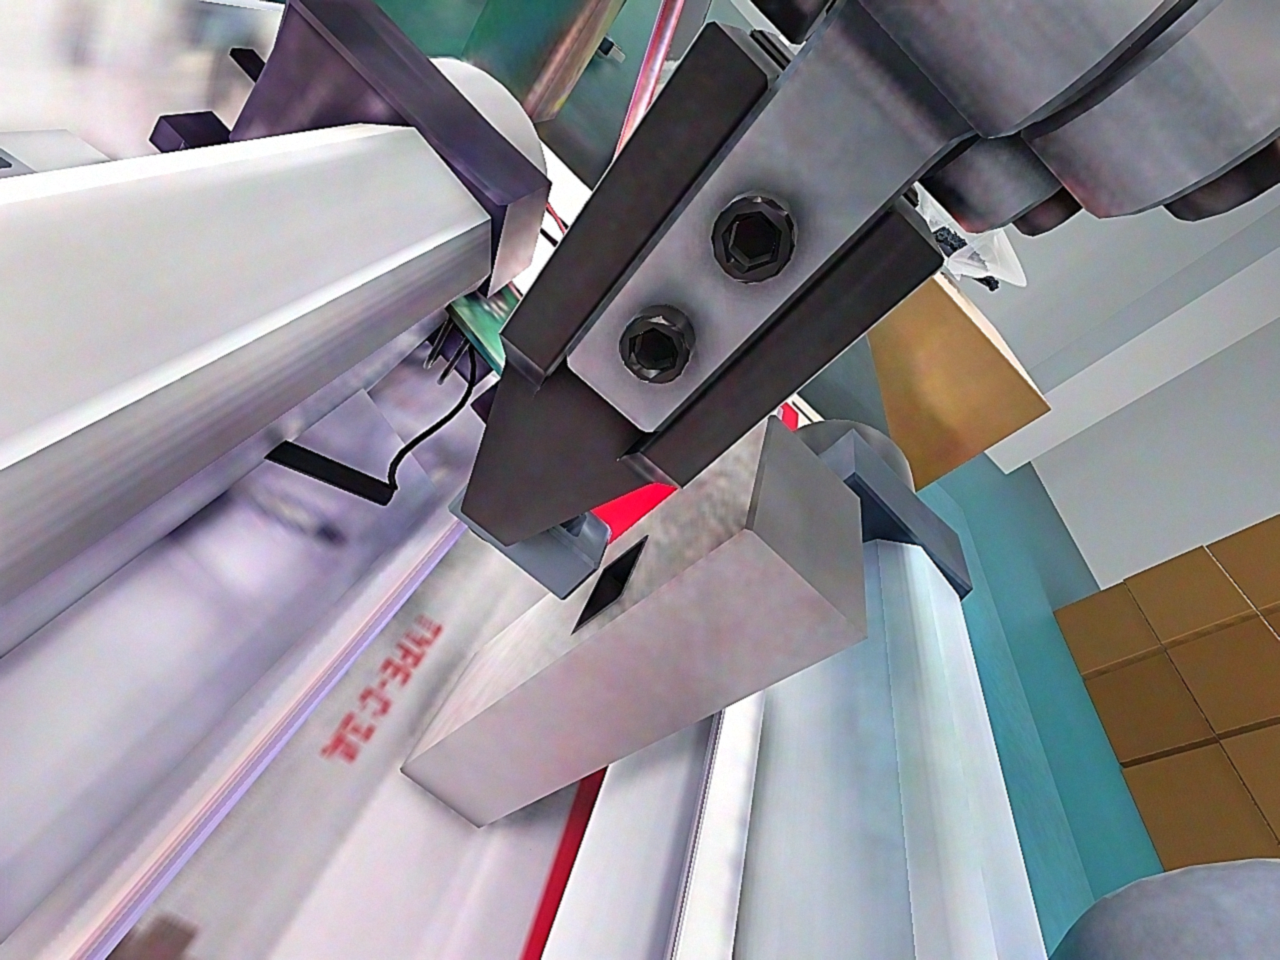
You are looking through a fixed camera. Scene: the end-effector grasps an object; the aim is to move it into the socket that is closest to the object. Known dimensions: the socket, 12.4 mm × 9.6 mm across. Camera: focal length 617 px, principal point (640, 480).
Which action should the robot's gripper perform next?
Roll the object 9° clockwise, as seen from its tail end. Then push it straight in.
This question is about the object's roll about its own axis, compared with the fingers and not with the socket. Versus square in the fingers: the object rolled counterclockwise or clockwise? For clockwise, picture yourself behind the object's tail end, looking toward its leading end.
counterclockwise
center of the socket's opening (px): (611, 582)
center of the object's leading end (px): (590, 564)
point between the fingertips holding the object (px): (490, 518)
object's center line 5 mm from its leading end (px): (562, 541)
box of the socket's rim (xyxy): [575, 538, 645, 628]
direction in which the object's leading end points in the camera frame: [0.74, 0.64, 0.19]
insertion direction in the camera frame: [0.73, 0.66, 0.18]
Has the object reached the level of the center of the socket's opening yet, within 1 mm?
no
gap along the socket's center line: 3.9 mm
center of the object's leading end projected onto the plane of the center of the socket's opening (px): (611, 582)
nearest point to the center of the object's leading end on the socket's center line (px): (590, 564)
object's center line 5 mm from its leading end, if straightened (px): (563, 540)
